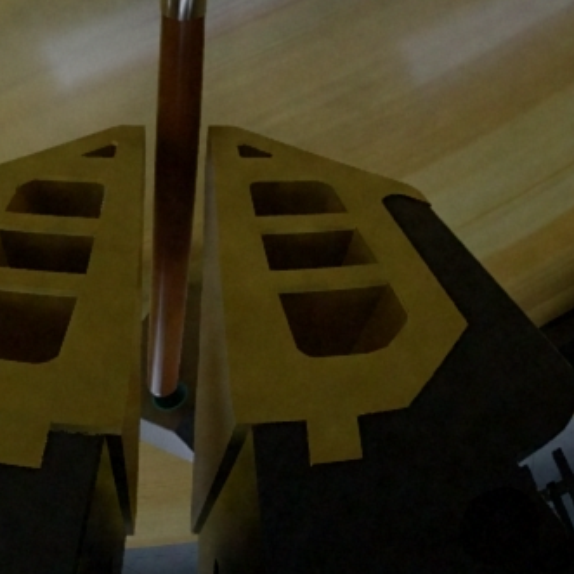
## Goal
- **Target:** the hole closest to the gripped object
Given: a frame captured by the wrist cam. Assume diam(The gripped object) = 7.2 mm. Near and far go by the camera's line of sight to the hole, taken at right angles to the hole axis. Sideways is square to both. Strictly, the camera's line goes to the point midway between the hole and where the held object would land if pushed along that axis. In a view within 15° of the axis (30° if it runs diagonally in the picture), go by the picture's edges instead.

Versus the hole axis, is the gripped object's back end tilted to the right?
yes
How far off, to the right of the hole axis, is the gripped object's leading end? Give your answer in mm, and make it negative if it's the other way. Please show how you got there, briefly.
Leading end at [161, 387], hole at [169, 395]
Gap along the axis ≈ 4.7 mm
Pushed straight in, it lands at [169, 395]
Its miss has a component of 0.9 px to the left
Scale that way ≈ 3.9 px/mm
Offset = 0.9 / 3.9 = 0.2 mm
=> -0.2
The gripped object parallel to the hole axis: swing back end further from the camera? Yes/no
yes
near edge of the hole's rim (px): [178, 404]
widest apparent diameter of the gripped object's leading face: 28 px
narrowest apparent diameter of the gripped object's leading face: 22 px
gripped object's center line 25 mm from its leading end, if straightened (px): [117, 333]
